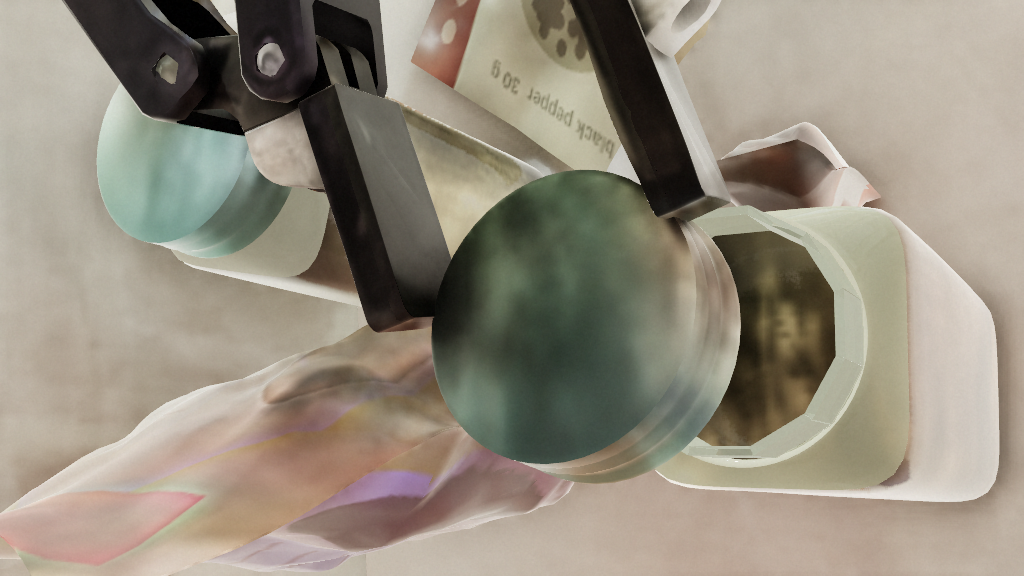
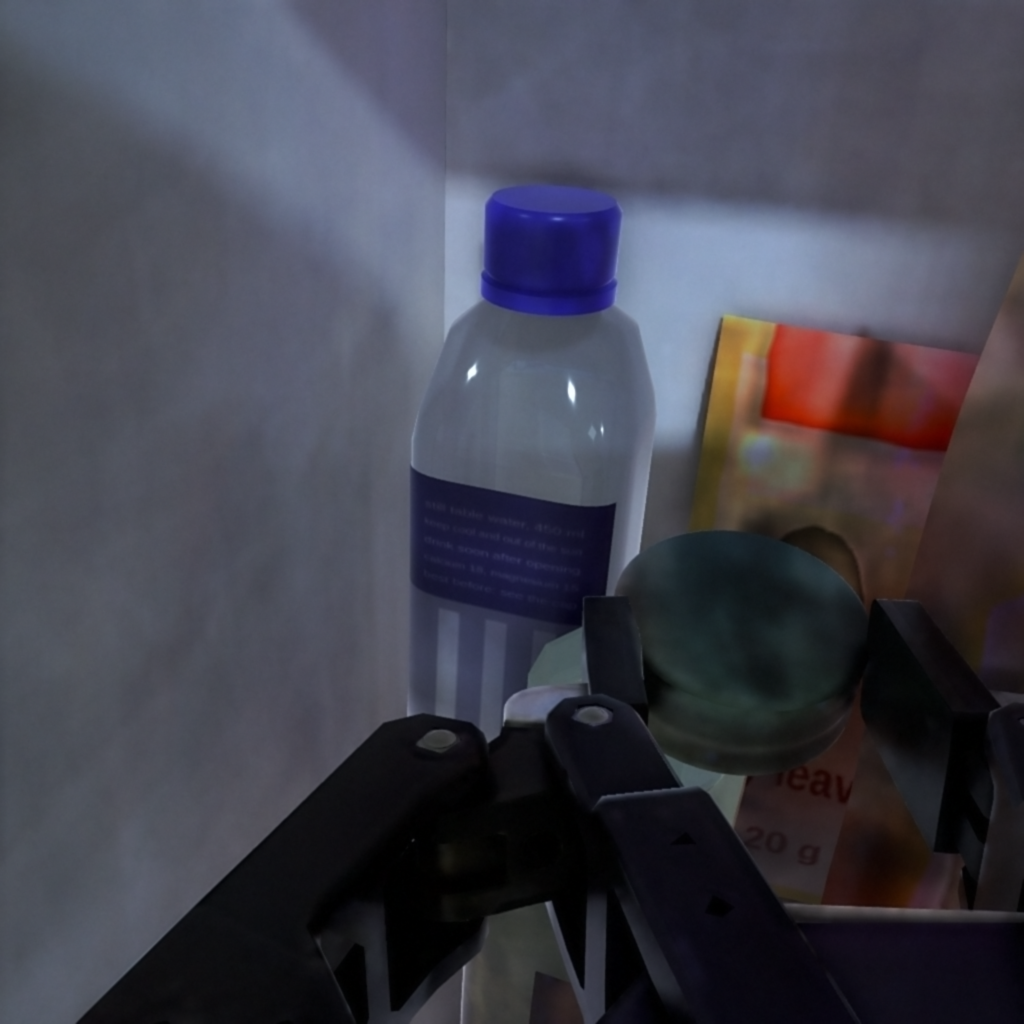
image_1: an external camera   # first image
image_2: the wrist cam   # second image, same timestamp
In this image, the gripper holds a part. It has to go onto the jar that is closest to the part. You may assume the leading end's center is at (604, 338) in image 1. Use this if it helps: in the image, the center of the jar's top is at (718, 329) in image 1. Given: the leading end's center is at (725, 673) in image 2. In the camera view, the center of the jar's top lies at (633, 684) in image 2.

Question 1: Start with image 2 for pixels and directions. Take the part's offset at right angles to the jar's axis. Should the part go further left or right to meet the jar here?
left

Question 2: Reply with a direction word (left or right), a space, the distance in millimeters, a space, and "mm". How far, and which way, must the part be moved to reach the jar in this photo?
left 16.0 mm

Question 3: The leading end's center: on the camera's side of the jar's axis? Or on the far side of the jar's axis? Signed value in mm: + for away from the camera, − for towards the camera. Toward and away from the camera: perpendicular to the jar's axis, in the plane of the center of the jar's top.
-0.6

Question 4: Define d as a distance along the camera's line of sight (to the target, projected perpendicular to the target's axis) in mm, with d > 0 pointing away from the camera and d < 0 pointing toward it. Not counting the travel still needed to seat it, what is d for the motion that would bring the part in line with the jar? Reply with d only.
0.6

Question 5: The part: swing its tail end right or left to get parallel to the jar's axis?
left

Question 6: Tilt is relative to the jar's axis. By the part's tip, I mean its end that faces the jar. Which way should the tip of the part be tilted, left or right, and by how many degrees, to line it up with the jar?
Right, 2 degrees

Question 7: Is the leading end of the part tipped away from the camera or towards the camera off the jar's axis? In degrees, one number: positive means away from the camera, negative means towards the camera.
9

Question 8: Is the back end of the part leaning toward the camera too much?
Yes
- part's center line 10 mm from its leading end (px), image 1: (573, 320)
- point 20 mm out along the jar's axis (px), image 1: (670, 311)
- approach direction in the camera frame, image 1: [0.49, 0.16, 0.86]
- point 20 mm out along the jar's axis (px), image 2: (644, 595)
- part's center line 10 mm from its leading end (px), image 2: (734, 633)
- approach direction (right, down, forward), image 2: [-0.04, 0.87, 0.49]
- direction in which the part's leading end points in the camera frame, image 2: [-0.03, 0.79, 0.62]
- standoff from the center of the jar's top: 6.7 mm
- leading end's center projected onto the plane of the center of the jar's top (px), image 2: (719, 702)
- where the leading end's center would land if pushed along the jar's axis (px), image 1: (622, 343)

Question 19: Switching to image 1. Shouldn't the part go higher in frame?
Yes

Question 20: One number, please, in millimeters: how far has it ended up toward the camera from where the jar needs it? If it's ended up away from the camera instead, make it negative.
-14.6 mm

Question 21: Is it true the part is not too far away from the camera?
No
